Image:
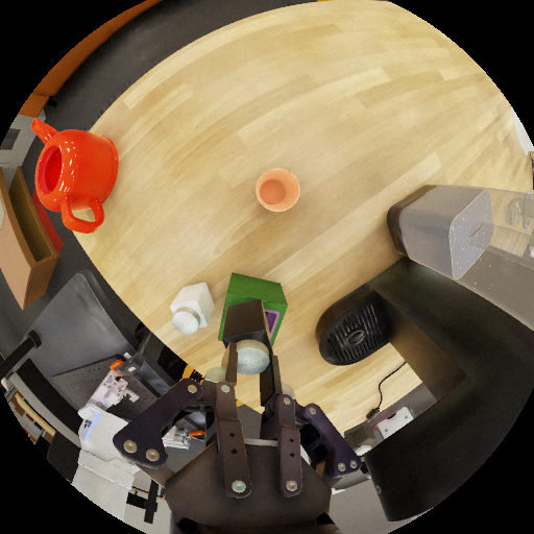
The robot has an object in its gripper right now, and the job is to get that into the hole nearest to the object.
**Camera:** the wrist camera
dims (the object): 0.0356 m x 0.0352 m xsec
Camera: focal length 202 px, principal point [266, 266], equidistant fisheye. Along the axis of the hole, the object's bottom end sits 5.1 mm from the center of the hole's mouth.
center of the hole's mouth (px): [253, 325]
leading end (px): [248, 316]
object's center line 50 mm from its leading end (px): [248, 349]
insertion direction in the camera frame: [-0.08, -0.32, 0.94]
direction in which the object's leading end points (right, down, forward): [-0.09, -0.33, 0.94]
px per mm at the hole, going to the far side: 0.8
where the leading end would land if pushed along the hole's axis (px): [248, 313]
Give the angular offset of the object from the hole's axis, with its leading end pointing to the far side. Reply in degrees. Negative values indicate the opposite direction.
0
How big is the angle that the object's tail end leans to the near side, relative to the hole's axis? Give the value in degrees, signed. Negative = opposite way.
0
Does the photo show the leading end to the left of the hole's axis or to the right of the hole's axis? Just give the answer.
left
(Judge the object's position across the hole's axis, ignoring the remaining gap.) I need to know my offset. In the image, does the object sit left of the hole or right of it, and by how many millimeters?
Left of it, 6 mm
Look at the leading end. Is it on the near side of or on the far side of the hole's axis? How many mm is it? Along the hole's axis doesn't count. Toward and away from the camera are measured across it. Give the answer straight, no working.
near side, 15 mm
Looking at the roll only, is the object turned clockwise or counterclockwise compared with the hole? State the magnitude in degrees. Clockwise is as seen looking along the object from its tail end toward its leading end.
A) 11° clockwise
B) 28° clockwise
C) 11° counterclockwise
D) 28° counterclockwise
D
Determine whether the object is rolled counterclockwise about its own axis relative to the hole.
yes
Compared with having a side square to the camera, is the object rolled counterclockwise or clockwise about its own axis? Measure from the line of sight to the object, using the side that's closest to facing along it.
counterclockwise
